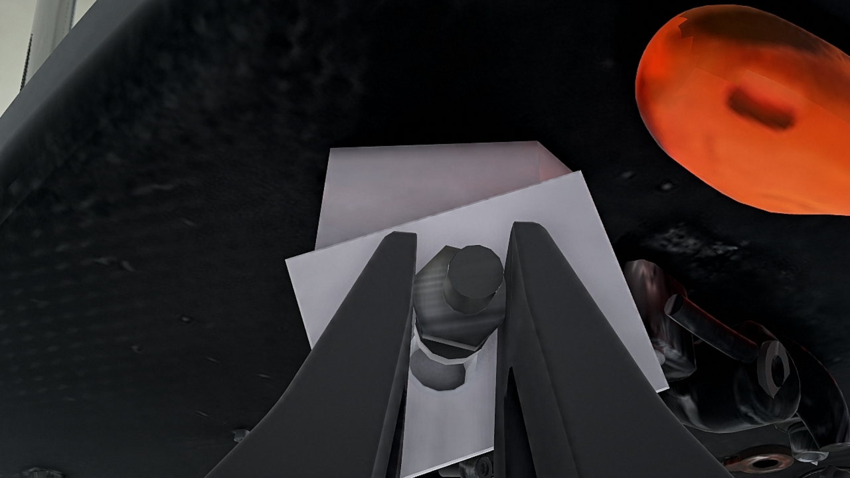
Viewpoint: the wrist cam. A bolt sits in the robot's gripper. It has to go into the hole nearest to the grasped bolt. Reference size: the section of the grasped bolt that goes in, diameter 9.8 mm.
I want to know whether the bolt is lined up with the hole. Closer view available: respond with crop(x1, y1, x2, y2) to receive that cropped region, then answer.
crop(340, 230, 540, 430)
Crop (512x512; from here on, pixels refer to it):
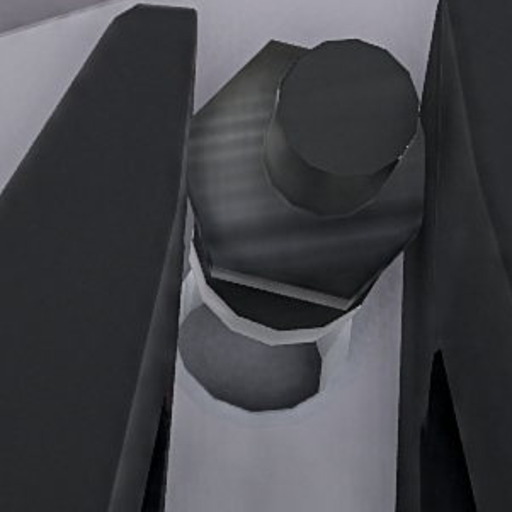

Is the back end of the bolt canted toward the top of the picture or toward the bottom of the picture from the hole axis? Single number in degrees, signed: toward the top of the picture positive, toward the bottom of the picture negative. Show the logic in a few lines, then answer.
Leading end at (281, 254)
30 mm back along its center line: (338, 121)
If it were straight, that would be at (336, 112)
The difference has a component of 9.7 px toward the bottom of the picture
At about 25.07 px/mm, that's 9.7 / 25.07 = 0.4 mm
Its back end leans asin(0.4 / 30) = 1° that way, so its leading end points toward the top of the picture
=> -1

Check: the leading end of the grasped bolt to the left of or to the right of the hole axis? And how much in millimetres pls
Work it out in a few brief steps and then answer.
Leading end at (281, 254), hole at (262, 322)
Gap along the axis ≈ 12.3 mm
Pushed straight in, it lands at (266, 294)
Its miss has a component of 4.7 px to the right
Scale that way ≈ 17.37 px/mm
Offset = 4.7 / 17.37 = 0.3 mm
=> 0.3 mm right

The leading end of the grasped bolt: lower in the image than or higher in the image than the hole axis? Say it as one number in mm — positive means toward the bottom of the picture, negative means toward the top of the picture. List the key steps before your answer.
Leading end at (281, 254), hole at (262, 322)
Gap along the axis ≈ 12.3 mm
Pushed straight in, it lands at (266, 294)
Its miss has a component of 28.3 px toward the top of the picture
Scale that way ≈ 17.27 px/mm
Offset = 28.3 / 17.27 = 1.6 mm
=> -1.6

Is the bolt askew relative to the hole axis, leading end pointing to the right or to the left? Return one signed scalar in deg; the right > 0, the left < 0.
0
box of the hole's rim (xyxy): [172, 235, 352, 410]
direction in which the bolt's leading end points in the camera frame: [-0.04, 0.28, 0.96]
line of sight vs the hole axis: 9 degrees
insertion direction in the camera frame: [-0.04, 0.29, 0.96]
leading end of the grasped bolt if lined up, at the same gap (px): (277, 285)
